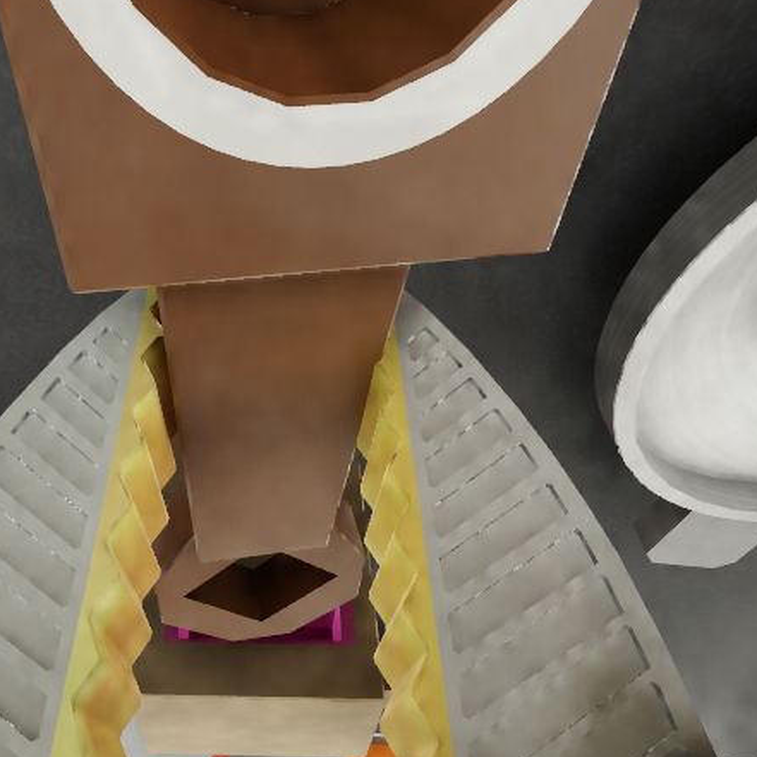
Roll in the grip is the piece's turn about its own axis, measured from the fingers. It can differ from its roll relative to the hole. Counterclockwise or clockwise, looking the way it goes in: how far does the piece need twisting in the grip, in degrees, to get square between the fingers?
clockwise, 10 degrees

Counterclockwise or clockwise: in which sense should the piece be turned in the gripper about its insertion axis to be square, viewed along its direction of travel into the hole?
Clockwise

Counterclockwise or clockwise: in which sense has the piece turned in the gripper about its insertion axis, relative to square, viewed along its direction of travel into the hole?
Counterclockwise

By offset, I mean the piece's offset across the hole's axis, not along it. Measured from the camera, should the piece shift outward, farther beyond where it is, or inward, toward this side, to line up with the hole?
Outward

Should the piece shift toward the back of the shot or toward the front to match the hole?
Toward the back

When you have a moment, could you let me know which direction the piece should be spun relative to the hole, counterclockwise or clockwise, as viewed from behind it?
Clockwise
